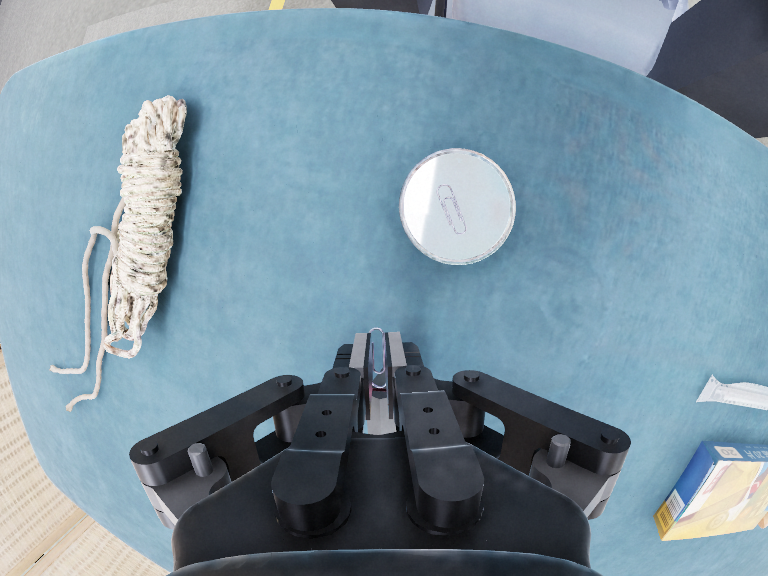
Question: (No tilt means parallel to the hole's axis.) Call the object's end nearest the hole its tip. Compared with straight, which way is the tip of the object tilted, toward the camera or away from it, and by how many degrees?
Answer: Toward the camera, 8°

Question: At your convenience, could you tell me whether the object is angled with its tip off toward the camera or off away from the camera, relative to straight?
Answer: Toward

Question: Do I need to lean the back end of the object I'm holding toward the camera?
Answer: Yes.

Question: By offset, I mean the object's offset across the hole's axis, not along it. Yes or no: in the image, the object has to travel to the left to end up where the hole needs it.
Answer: No

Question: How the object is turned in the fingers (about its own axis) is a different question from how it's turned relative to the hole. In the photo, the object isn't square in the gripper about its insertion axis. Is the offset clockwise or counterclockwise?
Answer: Clockwise

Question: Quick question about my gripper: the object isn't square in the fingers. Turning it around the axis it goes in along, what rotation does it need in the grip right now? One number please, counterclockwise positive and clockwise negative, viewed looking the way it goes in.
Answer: 13°
